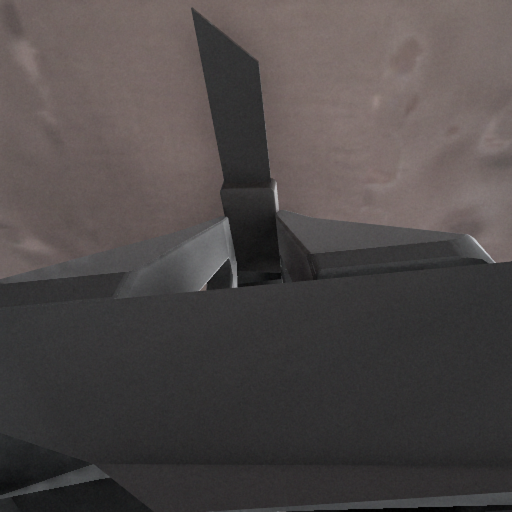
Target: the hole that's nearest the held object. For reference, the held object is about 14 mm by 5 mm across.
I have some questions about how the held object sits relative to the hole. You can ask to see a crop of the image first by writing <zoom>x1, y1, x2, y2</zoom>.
<zoom>120, 80, 340, 300</zoom>
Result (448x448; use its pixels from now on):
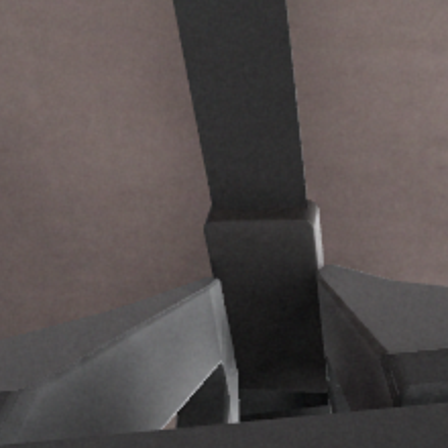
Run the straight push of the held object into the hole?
No. Roll the held object 11° counterclockwise, as seen from its rear end. Then slide it straight in.
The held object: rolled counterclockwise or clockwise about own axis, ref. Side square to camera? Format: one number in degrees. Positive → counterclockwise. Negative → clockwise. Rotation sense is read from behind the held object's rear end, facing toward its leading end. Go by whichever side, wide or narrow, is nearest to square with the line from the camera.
-13
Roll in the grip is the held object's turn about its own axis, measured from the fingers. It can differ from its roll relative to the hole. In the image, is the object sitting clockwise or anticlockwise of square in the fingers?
clockwise
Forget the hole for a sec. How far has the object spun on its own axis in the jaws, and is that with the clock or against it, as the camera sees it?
9 degrees with the clock
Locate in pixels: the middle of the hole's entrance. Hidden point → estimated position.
[287, 385]
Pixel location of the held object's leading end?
[285, 381]
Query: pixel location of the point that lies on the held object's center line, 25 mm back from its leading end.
[264, 242]
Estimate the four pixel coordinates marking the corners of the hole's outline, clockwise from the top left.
[221, 368], [348, 354], [356, 402], [222, 417]
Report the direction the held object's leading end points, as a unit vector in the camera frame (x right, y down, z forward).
[0.11, 0.73, 0.67]
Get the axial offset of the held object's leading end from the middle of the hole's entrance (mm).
1.3
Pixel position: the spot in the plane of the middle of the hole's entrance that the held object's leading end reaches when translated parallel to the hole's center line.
[286, 387]
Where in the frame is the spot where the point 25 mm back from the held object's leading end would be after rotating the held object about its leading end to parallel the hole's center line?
[267, 239]
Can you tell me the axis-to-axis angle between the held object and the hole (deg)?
1
